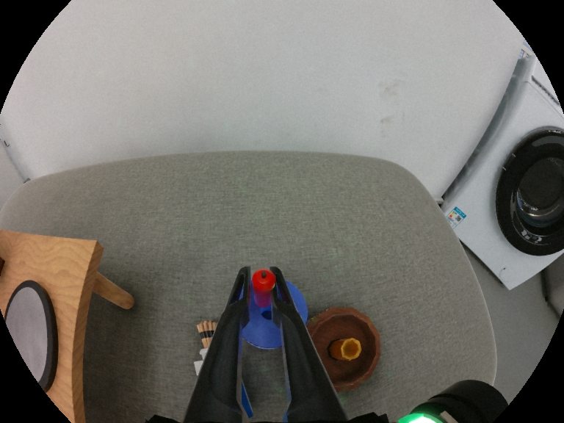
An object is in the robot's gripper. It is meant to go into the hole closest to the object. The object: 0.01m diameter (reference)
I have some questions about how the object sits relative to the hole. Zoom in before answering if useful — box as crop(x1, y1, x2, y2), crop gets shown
crop(210, 250, 310, 350)
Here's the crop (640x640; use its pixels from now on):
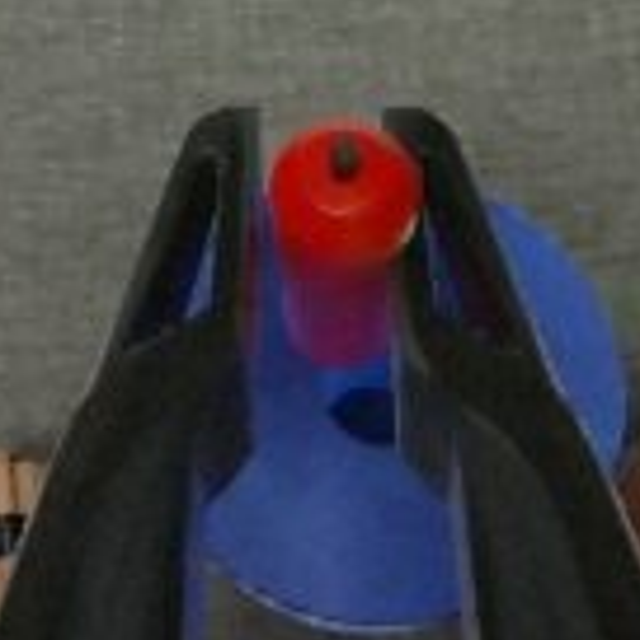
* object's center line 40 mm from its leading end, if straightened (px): (354, 164)
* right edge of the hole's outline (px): (443, 391)
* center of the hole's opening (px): (383, 389)
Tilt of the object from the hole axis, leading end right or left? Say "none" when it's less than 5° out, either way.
none
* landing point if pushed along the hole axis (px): (340, 324)
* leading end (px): (341, 318)
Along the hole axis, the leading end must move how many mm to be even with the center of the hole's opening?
Can't tell exactly when looking along the axis: probably 0 to 7 mm. A side view would help.
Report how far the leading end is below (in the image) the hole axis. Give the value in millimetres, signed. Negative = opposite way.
-6.1
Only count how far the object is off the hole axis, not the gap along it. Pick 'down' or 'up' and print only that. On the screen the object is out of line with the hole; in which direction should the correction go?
down
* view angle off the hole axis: 12°
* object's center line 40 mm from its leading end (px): (344, 160)
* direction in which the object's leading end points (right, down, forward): [-0.09, 0.63, 0.77]
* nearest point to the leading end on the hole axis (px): (384, 384)
